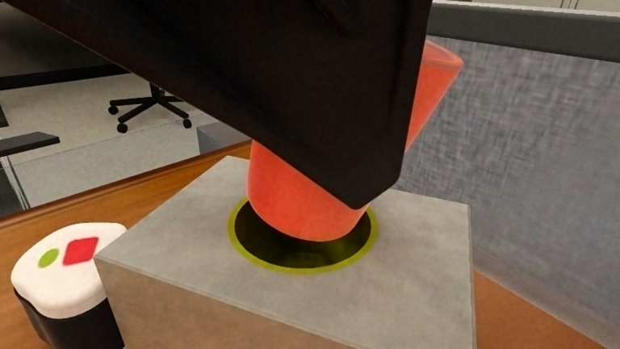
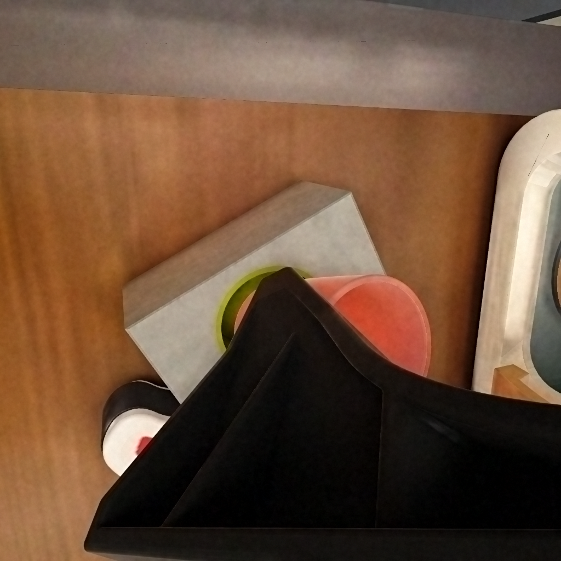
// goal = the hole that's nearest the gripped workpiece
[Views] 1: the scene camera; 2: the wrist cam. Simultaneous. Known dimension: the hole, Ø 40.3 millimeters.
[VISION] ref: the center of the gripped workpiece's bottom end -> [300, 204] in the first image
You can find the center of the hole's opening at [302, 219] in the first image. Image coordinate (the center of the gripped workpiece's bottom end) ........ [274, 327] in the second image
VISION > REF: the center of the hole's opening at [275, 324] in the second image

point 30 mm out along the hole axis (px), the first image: [304, 123]
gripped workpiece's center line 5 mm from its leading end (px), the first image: [305, 191]
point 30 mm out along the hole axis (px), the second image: [305, 359]
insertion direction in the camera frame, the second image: [-0.32, -0.27, 0.91]
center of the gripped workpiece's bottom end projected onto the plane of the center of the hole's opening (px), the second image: [270, 323]
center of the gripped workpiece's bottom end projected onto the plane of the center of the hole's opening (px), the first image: [300, 215]
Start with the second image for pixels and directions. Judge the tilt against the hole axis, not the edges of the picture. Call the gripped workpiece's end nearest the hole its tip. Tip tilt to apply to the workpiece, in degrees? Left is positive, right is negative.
-12.3°
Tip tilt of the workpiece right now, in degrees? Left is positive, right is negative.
+12.3°
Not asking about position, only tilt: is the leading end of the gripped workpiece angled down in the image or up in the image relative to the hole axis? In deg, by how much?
down, 10.4 deg
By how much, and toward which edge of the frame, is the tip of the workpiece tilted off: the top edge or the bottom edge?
10.4° toward the bottom edge
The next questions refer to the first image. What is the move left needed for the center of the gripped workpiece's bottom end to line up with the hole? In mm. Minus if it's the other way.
-1
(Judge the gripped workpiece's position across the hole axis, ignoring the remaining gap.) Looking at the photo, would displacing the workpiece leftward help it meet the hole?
No
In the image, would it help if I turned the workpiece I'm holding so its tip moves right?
Yes
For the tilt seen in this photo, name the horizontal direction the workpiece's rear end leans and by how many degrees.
Right, 16.0°
